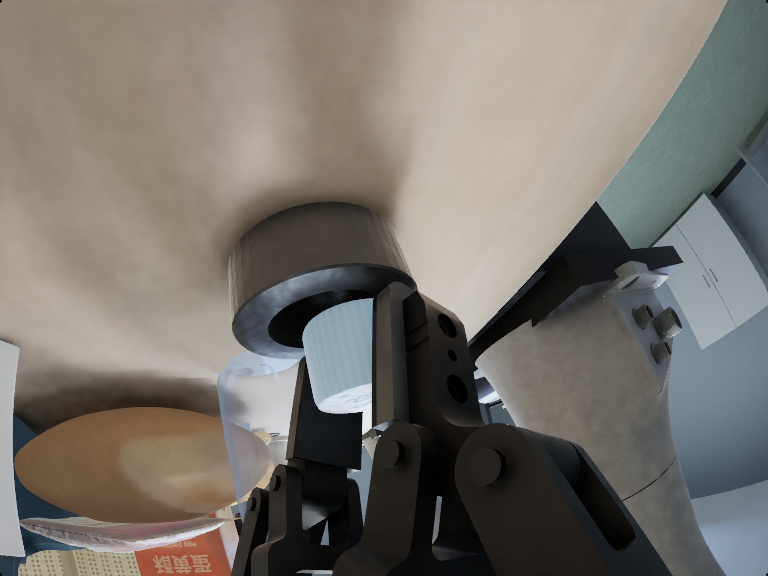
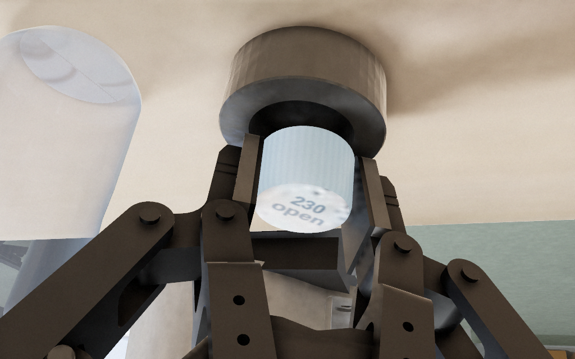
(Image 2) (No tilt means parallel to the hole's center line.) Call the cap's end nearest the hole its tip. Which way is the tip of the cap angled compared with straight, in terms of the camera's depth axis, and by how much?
Away from the camera, 4.1°
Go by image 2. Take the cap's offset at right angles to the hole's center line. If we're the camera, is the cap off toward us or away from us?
away from us
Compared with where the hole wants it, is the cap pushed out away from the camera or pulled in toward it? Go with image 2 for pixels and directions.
Pushed out
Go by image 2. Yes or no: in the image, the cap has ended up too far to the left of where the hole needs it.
No
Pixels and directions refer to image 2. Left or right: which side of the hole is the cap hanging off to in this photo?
right
